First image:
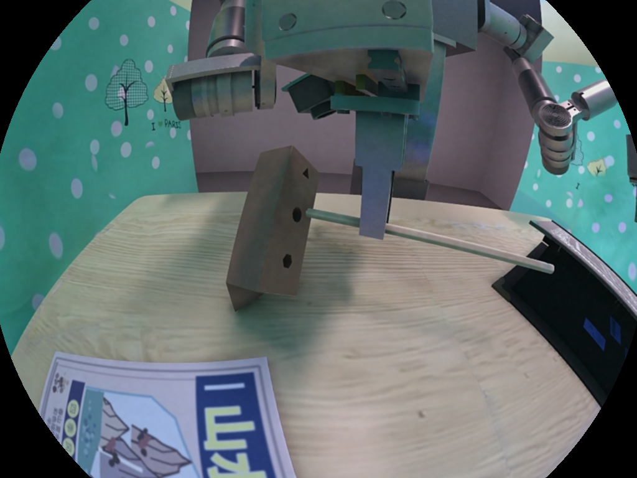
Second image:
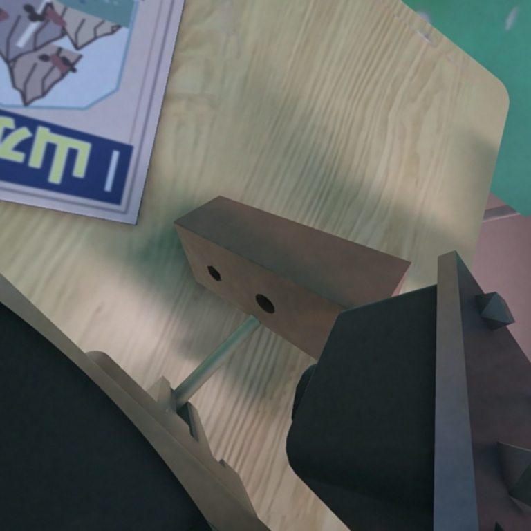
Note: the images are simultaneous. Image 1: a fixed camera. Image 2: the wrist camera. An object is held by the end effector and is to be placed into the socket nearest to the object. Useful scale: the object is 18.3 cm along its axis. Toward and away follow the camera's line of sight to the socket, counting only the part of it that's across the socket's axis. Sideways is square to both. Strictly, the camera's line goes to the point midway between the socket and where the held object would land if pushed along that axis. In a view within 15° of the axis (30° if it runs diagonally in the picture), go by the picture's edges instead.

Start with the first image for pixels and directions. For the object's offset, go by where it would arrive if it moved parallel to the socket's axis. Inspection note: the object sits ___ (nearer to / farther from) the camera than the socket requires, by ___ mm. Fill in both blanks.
Farther from, 1.2 mm
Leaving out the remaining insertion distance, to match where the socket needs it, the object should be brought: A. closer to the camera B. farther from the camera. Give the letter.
A
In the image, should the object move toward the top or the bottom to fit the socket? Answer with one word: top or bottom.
bottom
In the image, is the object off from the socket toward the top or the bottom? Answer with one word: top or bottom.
top
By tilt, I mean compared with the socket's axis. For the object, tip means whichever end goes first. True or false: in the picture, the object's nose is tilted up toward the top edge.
True
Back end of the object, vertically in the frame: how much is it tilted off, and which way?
10°, down
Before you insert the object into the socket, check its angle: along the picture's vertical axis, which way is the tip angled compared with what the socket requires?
Up
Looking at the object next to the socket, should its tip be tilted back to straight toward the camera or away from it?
Its tip should be tilted back away from the camera.
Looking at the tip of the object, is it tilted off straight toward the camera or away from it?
Toward
